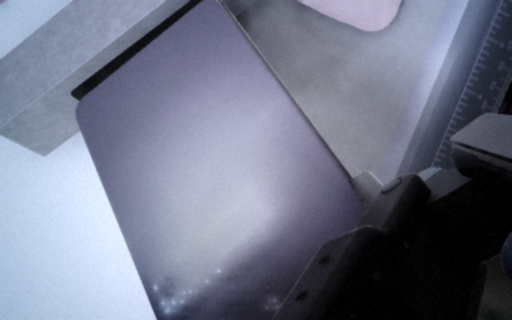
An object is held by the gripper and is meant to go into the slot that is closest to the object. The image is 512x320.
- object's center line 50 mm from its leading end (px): (194, 141)
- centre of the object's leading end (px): (147, 56)
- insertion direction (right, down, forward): [-0.33, -0.75, 0.57]
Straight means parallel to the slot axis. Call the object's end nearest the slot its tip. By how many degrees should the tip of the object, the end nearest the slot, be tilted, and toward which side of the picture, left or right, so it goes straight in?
7.8° to the right
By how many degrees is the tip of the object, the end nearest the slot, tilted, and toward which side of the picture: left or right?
7.8° to the left
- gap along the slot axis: 8.5 mm
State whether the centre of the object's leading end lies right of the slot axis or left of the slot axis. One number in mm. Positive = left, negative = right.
0.3
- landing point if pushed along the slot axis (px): (143, 44)
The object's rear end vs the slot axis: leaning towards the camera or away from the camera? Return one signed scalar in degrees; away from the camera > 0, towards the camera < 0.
4.4
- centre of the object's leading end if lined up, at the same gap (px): (150, 63)
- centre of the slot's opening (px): (146, 51)
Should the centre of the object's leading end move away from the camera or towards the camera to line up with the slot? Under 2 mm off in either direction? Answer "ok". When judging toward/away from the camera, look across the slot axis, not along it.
away
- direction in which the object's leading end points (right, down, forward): [-0.46, -0.74, 0.49]
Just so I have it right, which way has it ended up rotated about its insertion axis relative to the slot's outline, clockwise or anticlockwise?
Clockwise
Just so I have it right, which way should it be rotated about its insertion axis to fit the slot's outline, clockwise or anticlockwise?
Anticlockwise
